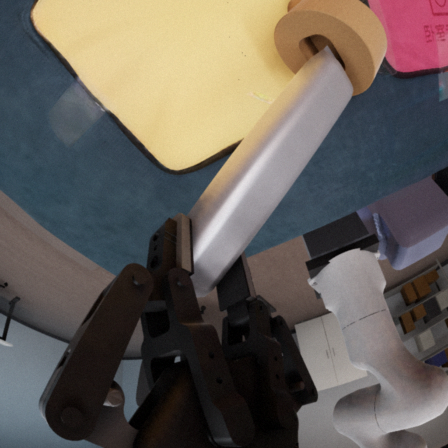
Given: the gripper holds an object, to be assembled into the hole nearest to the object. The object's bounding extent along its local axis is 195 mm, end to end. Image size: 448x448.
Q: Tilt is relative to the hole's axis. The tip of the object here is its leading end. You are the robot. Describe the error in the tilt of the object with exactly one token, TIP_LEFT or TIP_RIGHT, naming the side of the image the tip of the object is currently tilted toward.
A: TIP_RIGHT

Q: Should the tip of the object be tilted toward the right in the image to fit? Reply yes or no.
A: no

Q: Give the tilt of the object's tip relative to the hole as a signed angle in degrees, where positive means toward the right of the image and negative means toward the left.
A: +2.1°

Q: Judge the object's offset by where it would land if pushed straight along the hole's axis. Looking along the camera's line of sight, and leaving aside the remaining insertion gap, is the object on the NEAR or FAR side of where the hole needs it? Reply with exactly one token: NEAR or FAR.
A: NEAR

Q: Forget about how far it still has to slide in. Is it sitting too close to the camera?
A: Yes

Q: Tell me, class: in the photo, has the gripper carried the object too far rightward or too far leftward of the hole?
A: It has carried it too far rightward.

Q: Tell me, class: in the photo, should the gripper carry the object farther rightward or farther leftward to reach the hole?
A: It should carry it farther leftward.

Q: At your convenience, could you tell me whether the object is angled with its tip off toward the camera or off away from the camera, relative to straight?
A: Toward

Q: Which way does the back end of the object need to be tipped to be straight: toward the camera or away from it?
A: The back end needs to be tipped toward the camera.
